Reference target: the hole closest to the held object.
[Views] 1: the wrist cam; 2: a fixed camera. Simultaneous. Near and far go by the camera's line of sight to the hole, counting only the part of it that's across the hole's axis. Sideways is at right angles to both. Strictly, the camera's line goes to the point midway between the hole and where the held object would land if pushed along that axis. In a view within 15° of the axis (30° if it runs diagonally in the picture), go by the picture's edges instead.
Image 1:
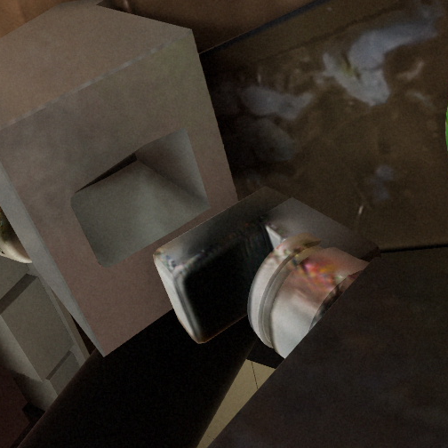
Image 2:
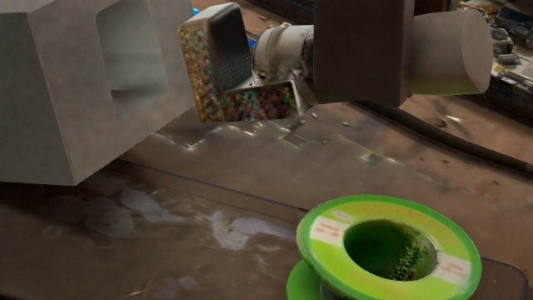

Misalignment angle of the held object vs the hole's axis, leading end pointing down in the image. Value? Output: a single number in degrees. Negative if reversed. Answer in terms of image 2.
4
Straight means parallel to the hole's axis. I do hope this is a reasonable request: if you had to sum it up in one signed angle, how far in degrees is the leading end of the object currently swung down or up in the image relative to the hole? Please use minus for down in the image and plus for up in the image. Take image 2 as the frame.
-4°
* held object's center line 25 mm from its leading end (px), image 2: (286, 55)
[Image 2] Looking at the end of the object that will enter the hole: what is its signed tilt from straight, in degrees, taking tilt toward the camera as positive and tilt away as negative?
4°
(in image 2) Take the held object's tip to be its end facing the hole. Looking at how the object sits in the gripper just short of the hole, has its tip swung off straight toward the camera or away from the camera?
Its tip has swung 4° toward the camera.
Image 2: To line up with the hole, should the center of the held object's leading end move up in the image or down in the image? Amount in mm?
2.7 mm up
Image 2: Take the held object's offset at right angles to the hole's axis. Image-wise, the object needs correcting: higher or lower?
Higher
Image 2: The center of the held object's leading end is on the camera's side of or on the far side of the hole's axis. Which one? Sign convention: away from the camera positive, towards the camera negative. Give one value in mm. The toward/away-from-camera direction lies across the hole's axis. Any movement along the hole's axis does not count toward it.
-2.0
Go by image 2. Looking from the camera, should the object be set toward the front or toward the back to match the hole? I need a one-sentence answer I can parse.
It should be set toward the back.
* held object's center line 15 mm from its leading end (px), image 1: (265, 288)
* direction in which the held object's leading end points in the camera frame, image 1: [-0.50, -0.30, 0.81]
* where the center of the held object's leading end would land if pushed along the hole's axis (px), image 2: (127, 64)
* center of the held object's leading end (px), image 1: (218, 253)
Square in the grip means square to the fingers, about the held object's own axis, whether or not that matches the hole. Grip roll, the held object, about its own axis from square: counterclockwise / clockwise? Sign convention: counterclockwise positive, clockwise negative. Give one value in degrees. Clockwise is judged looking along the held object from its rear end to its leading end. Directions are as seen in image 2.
-1
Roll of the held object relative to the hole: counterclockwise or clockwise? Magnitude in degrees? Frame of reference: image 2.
2° clockwise
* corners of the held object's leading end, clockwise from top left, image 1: (147, 249), (261, 183), (280, 257), (176, 323)
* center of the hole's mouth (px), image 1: (144, 200)
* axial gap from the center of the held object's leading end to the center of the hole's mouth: 24.6 mm
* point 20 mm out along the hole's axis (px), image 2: (192, 53)
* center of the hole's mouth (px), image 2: (132, 54)
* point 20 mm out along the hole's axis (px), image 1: (194, 237)
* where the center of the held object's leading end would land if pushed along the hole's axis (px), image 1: (154, 205)
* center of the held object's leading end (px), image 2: (201, 64)
